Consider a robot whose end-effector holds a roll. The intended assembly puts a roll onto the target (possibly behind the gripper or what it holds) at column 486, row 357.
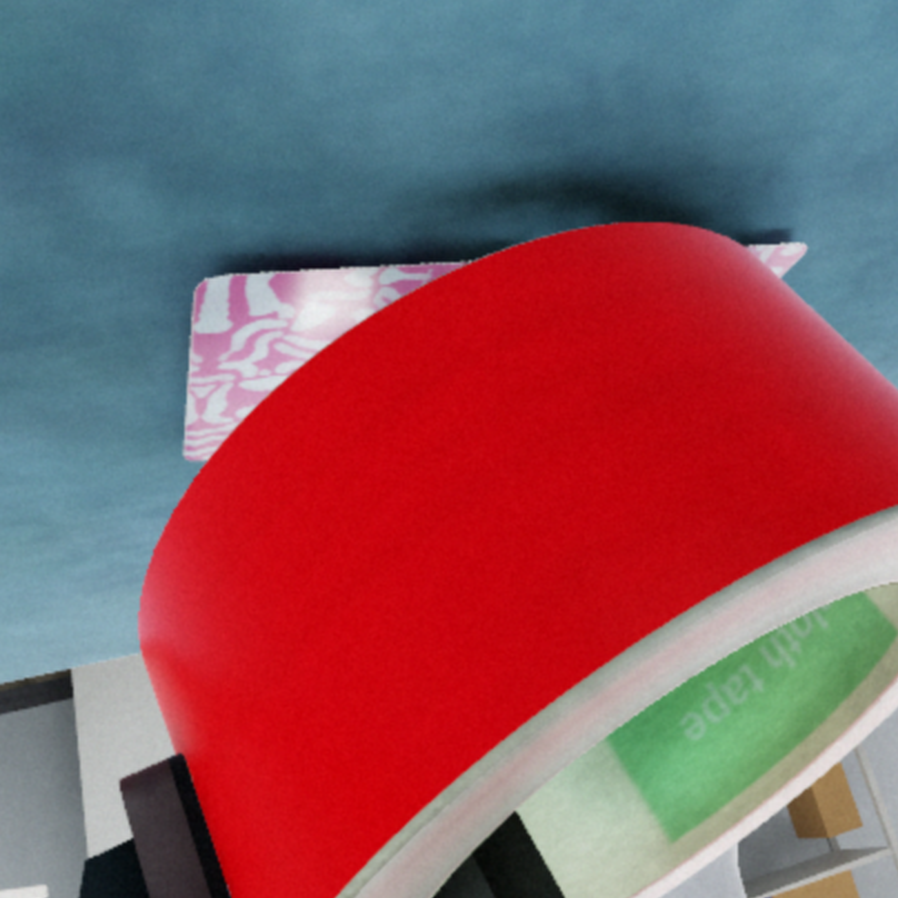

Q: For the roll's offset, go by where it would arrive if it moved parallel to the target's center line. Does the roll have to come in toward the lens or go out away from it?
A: out
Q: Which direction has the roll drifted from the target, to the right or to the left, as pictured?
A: It has drifted to the left.
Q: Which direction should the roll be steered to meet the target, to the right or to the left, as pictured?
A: It should be steered to the right.
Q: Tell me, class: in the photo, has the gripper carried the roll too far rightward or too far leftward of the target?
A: It has carried it too far leftward.
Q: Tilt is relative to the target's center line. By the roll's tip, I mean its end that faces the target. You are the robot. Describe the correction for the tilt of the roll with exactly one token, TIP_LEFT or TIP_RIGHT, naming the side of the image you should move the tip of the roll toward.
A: TIP_RIGHT
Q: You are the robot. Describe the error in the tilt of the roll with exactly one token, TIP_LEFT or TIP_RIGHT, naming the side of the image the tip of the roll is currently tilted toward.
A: TIP_LEFT
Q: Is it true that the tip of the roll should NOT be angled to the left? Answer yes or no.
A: yes
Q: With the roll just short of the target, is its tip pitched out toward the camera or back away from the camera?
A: Back away from the camera
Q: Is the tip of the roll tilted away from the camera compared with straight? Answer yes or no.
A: yes
